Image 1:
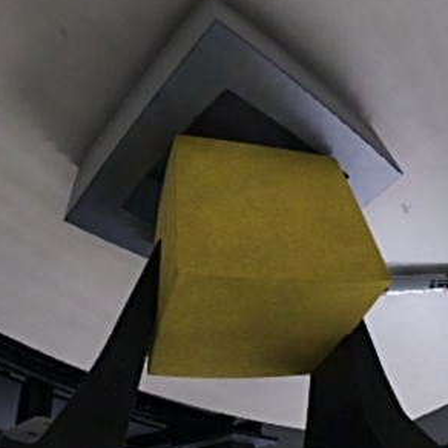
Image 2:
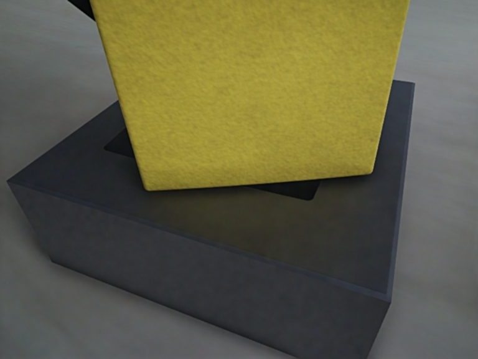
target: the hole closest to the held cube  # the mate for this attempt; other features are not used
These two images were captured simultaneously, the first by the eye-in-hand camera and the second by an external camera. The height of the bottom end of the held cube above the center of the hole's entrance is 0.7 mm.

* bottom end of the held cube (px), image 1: (238, 207)
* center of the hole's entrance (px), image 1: (236, 193)
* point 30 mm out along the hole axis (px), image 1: (247, 253)
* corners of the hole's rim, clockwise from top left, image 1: (223, 83), (351, 177), (244, 266), (118, 208)
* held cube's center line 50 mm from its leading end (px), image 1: (255, 317)
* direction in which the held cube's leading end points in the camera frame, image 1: [-0.06, -0.60, 0.80]
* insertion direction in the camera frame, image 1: [-0.08, -0.60, 0.79]
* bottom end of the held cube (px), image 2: (249, 124)
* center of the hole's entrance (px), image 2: (240, 117)
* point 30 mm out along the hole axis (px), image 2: (238, 25)
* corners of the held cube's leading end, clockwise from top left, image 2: (162, 89), (321, 78), (377, 177), (140, 194)
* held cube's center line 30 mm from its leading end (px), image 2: (247, 30)
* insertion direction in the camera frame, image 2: [0.03, 0.77, 0.64]
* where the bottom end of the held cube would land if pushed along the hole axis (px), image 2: (249, 126)
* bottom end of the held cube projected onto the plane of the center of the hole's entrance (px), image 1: (238, 206)
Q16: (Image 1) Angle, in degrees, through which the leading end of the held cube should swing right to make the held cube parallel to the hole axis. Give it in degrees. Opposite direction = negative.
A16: -1
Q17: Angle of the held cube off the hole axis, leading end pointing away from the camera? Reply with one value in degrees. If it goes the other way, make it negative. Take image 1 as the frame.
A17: 0
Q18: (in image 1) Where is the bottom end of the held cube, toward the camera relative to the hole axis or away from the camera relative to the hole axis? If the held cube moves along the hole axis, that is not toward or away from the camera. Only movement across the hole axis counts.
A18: away
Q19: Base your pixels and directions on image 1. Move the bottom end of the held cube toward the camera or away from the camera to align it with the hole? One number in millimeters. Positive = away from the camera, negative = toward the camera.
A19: -6.8
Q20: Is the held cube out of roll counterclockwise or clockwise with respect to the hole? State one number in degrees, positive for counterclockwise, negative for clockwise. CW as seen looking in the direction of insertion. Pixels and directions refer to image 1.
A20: 26
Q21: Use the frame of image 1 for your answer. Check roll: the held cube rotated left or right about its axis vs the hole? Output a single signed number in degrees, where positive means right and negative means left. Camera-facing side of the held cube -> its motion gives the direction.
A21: -26
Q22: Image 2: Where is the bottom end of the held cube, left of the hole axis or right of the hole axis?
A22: right
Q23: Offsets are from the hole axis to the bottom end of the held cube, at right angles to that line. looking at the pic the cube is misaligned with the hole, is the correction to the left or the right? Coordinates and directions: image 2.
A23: to the left
